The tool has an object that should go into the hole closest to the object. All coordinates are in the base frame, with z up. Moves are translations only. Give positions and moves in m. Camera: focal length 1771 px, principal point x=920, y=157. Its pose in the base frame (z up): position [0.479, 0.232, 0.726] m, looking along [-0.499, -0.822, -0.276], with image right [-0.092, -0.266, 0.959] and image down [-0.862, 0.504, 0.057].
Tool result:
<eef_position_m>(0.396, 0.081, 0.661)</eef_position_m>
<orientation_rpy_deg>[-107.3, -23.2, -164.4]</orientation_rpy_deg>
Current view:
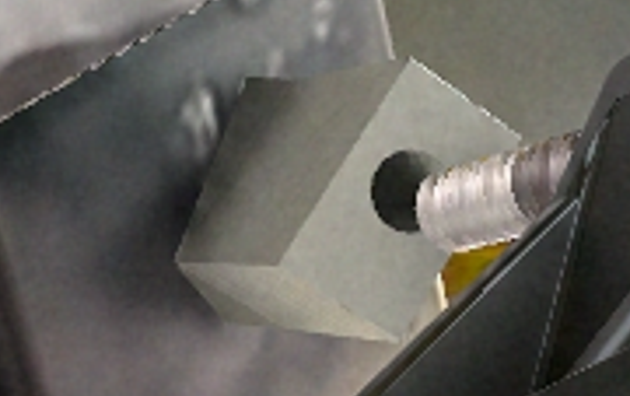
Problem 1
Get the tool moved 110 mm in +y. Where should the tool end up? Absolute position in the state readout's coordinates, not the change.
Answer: (0.396, 0.191, 0.661)
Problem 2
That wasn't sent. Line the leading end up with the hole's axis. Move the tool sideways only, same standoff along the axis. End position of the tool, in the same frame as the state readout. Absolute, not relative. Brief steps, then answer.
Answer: Now at (0.396, 0.081, 0.661)
Move by (0.001, -0.005, 0.002)
x: 0.396 + 0.001 = 0.397
y: 0.081 - 0.005 = 0.076
z: 0.661 + 0.002 = 0.663
=> (0.397, 0.076, 0.663)
